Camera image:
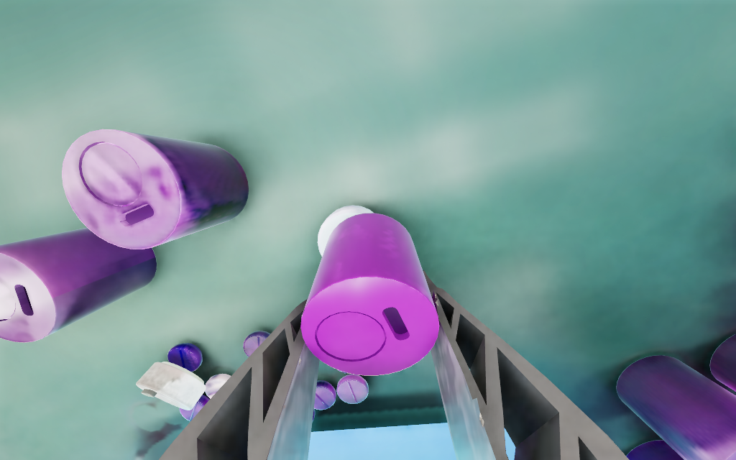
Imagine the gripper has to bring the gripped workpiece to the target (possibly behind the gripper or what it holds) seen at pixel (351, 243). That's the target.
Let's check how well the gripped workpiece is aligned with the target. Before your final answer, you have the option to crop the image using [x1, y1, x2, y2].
[240, 140, 470, 370]
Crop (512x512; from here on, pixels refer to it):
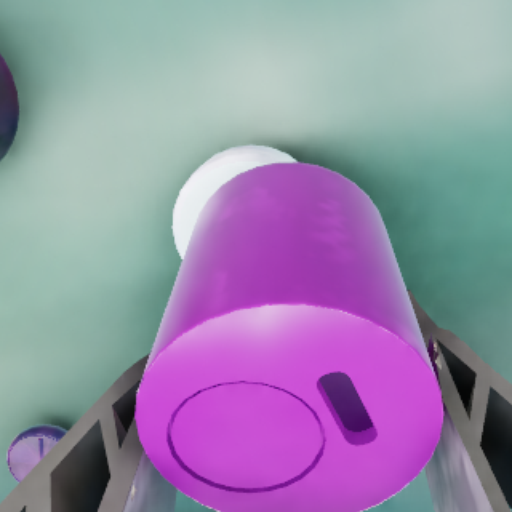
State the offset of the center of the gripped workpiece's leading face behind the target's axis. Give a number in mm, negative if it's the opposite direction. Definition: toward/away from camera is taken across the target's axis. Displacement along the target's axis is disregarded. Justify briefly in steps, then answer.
Leading end at [289, 251], target at [248, 229]
Gap along the axis ≈ 4.6 mm
Pushed straight on, it lands at [290, 240]
Its miss has a component of 4.0 px away from the viewer
Scale that way ≈ 6.38 px/mm
Offset = 4.0 / 6.38 = 0.6 mm
So: 0.6
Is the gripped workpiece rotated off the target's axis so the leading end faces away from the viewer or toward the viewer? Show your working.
If it were straight, the gripped workpiece would be seen about 20° from end-on
It's seen about 31° from end-on
Its tail end leans 31 - 20 = 11° away from the viewer, so its leading end points toward the viewer
So: Toward
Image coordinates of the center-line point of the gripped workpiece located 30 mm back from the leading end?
[288, 428]
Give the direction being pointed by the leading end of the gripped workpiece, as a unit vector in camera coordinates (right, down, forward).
[0.01, -0.43, 0.90]
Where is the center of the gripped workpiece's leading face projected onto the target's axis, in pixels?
[244, 239]
